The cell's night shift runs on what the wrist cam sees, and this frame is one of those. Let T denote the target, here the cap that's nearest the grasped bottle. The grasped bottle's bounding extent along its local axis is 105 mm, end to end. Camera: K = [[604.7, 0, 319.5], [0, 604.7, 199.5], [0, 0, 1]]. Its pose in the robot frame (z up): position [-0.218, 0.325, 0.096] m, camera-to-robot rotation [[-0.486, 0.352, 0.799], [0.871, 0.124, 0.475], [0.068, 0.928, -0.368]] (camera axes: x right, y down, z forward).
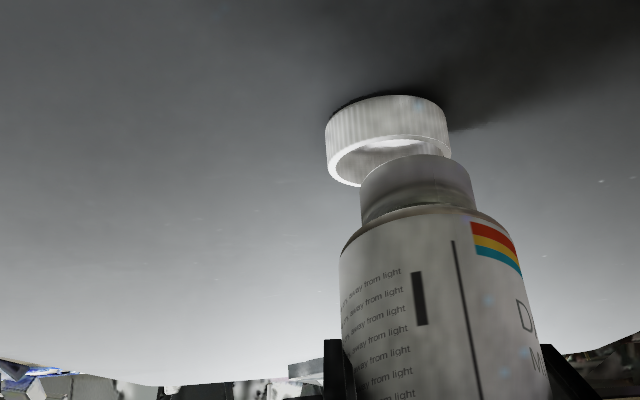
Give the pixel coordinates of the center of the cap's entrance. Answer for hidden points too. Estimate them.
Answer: (389, 164)
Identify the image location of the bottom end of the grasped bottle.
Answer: (414, 190)
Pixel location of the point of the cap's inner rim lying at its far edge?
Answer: (392, 184)
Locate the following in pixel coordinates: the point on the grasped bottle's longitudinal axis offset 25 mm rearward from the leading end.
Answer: (424, 258)
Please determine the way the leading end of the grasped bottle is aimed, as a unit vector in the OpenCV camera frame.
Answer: [-0.02, -0.80, 0.60]
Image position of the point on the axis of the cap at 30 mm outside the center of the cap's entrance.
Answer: (399, 253)
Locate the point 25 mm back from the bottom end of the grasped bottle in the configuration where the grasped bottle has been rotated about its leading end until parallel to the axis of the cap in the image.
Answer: (425, 267)
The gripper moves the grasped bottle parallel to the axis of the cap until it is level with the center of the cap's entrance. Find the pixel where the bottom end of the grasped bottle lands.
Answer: (410, 161)
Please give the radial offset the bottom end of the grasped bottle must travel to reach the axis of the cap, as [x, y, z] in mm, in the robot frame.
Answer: [4.6, -5.3, 0.0]
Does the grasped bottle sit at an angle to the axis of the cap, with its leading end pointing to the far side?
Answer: Yes
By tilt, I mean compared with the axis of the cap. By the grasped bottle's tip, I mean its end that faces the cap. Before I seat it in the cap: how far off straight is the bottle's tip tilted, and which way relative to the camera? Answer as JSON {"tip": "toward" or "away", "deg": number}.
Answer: {"tip": "away", "deg": 16}
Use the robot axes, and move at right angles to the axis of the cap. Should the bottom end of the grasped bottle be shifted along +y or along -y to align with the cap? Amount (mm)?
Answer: -y, 5.3 mm
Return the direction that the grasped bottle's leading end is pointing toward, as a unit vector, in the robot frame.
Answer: [0.21, 0.17, -0.96]
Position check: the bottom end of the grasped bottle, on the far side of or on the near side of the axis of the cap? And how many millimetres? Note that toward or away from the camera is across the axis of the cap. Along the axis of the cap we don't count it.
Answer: Near side, 0.2 mm
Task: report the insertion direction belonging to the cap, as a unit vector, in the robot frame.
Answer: [0.00, 0.00, -1.00]
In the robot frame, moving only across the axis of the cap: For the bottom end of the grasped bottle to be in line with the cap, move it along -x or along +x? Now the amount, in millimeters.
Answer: +x, 4.6 mm
